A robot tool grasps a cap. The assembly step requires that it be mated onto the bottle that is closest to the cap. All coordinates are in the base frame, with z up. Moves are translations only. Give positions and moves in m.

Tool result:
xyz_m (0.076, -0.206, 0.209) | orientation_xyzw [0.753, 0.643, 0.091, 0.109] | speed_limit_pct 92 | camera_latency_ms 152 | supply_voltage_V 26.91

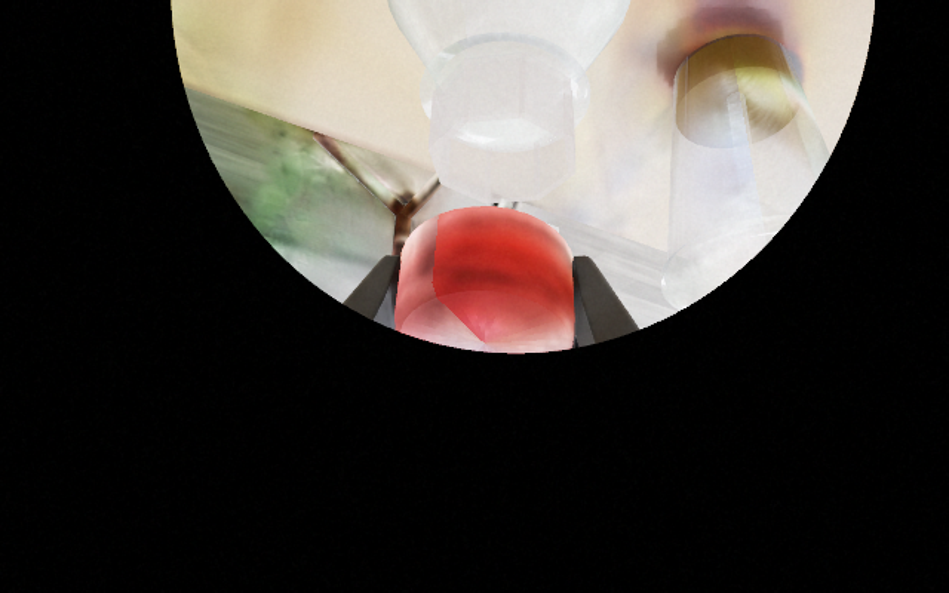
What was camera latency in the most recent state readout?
152 ms

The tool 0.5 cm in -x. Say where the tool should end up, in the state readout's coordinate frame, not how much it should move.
(0.071, -0.206, 0.209)
